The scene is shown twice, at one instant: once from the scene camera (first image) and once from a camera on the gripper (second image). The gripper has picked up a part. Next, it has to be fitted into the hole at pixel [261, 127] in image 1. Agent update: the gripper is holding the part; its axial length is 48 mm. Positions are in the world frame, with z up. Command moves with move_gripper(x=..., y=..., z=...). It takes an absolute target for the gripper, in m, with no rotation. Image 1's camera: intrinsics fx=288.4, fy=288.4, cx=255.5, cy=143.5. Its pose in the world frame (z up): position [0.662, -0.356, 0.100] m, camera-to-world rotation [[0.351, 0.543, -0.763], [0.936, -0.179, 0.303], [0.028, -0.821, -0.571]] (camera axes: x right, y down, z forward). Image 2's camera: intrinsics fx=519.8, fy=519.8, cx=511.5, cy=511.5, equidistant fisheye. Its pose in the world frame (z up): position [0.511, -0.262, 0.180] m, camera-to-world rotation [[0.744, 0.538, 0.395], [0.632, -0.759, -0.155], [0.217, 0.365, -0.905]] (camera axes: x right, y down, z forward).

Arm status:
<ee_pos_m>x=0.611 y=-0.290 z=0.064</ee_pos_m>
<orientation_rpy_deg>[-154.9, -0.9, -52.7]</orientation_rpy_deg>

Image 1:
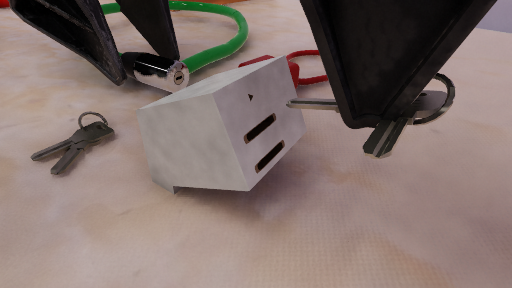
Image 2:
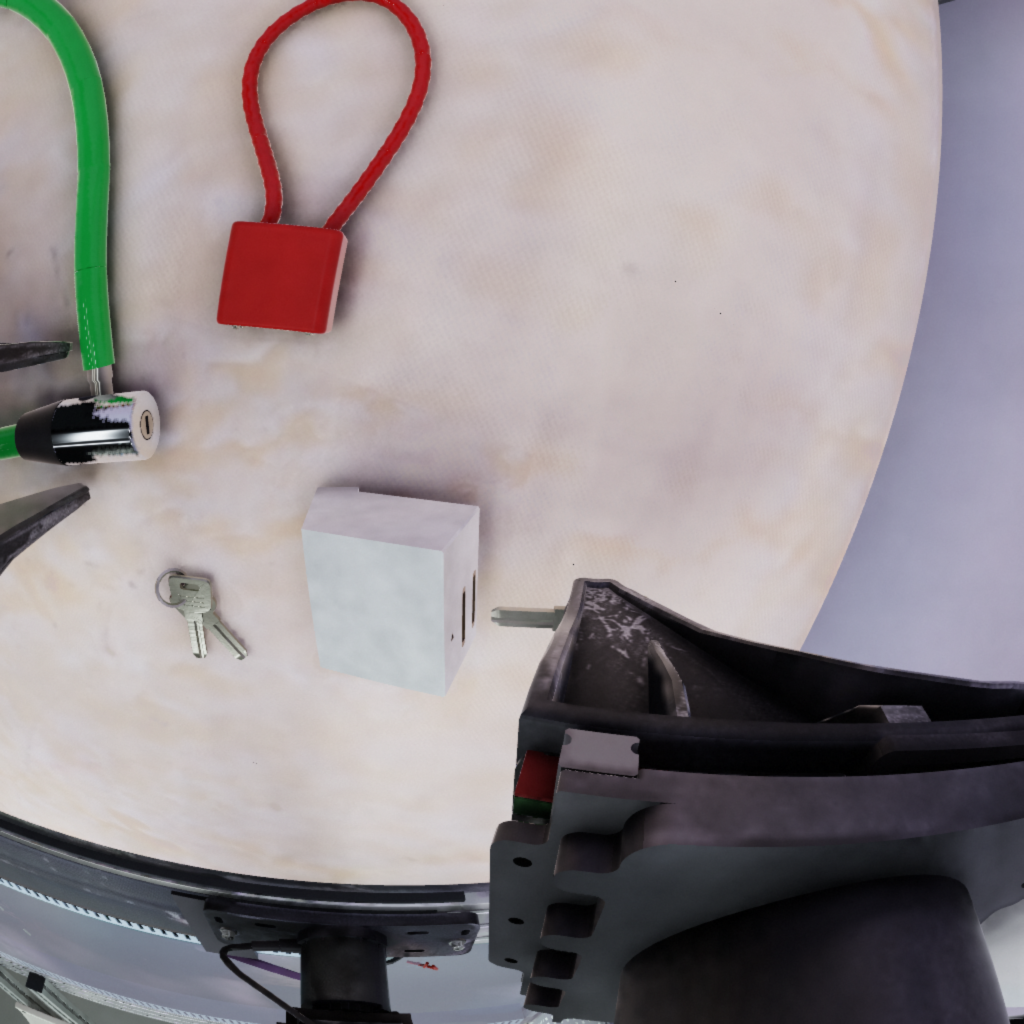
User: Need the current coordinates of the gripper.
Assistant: x=0.611 y=-0.290 z=0.064
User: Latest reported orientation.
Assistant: [-154.9, -0.9, -52.7]
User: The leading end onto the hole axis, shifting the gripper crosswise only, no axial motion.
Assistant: move_gripper(x=0.616, y=-0.293, z=0.059)
